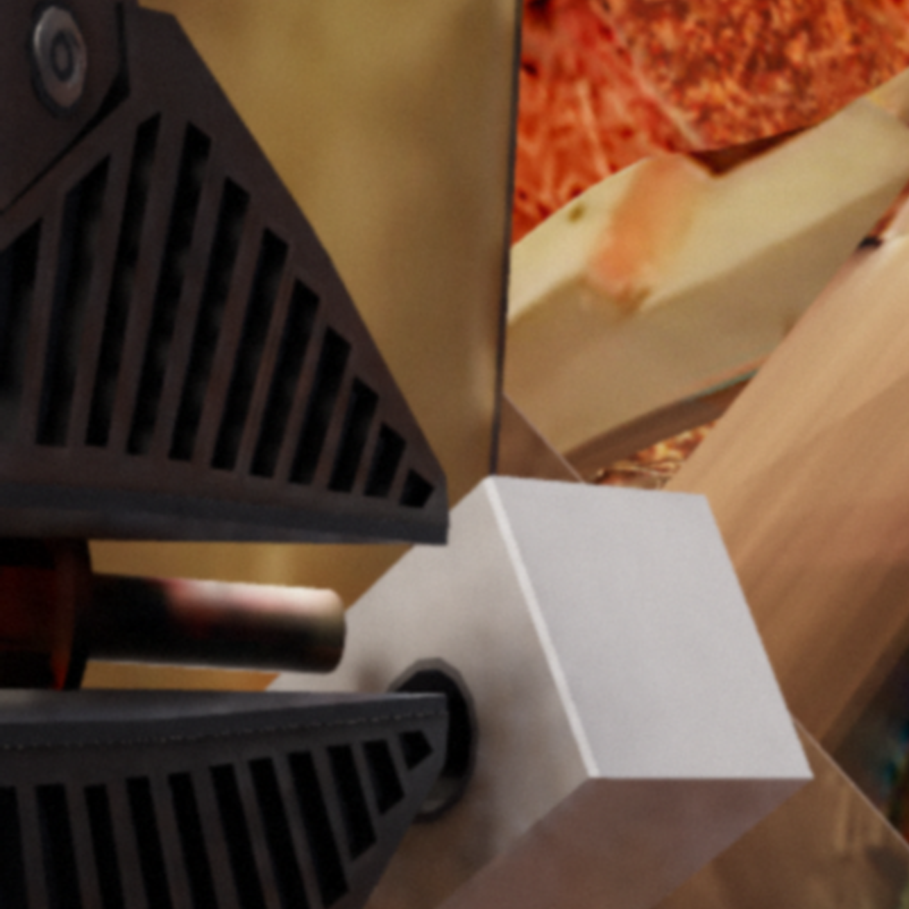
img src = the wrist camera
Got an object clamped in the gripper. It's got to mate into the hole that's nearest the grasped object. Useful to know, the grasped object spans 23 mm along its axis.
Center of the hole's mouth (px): [425, 741]
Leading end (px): [335, 633]
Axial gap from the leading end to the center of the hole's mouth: 3.9 mm
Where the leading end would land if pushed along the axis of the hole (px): [385, 635]
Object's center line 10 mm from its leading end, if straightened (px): [198, 627]
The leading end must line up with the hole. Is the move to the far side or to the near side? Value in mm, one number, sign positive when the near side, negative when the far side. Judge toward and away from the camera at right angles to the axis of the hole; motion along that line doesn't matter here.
4.5
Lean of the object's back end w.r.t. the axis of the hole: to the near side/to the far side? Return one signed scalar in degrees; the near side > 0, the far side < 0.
-15.4
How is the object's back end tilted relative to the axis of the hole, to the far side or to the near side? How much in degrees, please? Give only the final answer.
Far side, 15.4°
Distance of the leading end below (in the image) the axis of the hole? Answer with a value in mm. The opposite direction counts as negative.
-6.9
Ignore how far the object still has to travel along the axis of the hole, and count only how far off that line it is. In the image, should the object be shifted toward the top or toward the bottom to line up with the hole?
Toward the bottom
